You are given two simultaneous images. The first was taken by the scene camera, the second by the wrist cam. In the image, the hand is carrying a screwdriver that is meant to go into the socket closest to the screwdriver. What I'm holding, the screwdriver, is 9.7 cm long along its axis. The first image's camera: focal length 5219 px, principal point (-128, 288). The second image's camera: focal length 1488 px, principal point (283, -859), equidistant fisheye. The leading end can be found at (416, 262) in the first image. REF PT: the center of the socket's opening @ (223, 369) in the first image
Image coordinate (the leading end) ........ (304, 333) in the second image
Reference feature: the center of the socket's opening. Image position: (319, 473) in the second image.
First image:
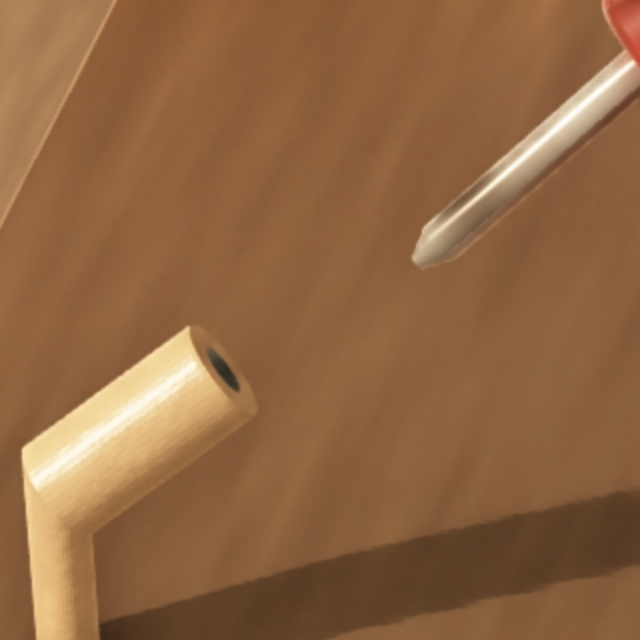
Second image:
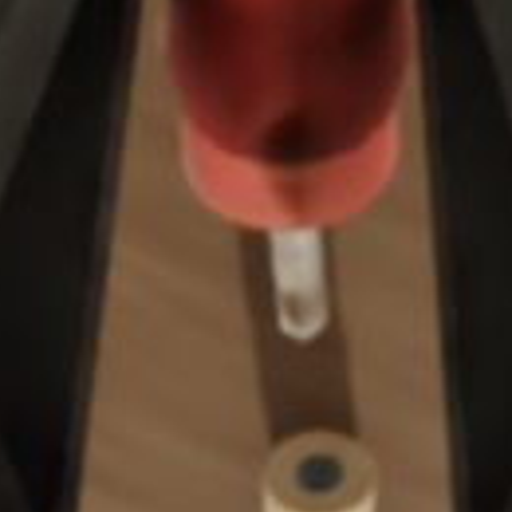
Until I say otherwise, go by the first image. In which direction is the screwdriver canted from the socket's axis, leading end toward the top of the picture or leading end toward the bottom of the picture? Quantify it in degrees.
down, 3°
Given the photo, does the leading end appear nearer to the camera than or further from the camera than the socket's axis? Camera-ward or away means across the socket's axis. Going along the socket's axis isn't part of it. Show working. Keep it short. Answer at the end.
The first image: leading end at (416, 262), socket at (223, 369)
The second image: leading end at (304, 333), socket at (319, 473)
Let g be the gap along the axis, d the offset away from the first image's camera, and s the offset downward in the first image
s ≈ 3.0 mm
In the first image it looks 24.4 mm out along the axis: 0.97 g + 0.25 d = 24.4
In the second image it looks -1.8 mm across the axis (right is positive): -0.77 d + 0.64 s = -1.8
Solving: g = 23.9 mm, d = 4.8 mm
Answer: further
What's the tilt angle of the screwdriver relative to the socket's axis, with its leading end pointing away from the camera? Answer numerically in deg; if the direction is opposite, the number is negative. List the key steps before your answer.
If it were straight, the screwdriver would be seen about 78° from end-on
It's seen about 76° from end-on
Its rear end leans 78 - 76 = 2° nearer to the camera, so its leading end points further from the camera
Answer: +2
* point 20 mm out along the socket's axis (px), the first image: (364, 266)
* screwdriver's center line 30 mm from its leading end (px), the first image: (621, 93)
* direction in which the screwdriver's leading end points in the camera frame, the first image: [-0.72, 0.62, 0.33]
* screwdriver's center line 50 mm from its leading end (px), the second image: (297, 49)
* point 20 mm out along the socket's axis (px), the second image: (320, 392)
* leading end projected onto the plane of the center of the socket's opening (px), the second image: (304, 436)
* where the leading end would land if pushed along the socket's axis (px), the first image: (247, 385)
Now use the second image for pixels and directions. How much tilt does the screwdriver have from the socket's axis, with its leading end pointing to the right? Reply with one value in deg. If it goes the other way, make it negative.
+1
